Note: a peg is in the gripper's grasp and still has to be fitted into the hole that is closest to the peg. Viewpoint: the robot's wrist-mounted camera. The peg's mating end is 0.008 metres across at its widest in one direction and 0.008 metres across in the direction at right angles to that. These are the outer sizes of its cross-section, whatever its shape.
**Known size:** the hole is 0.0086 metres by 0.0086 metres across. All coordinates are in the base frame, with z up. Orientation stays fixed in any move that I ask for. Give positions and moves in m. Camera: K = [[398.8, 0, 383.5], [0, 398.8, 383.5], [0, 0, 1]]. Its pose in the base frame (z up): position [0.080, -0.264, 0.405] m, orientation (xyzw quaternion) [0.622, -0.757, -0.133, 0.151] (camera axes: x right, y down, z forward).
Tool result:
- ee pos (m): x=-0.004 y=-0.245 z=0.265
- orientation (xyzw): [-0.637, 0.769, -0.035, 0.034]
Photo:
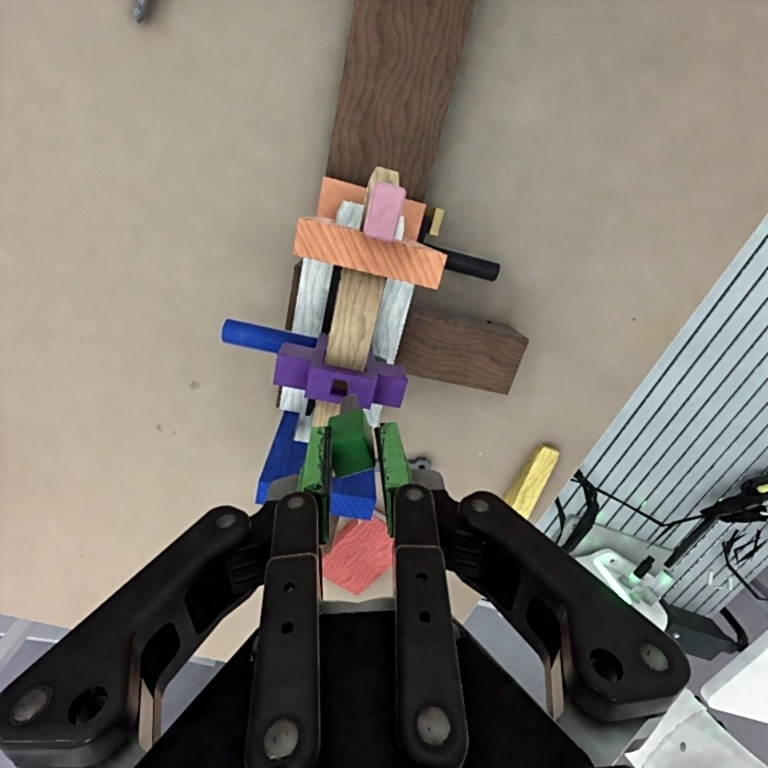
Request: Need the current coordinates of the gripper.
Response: x=-0.004 y=-0.245 z=0.265

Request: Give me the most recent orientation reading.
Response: [-0.637, 0.769, -0.035, 0.034]

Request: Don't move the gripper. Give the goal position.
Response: x=-0.004 y=-0.245 z=0.265

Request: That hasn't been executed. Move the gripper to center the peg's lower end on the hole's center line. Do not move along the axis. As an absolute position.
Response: x=-0.004 y=-0.239 z=0.265
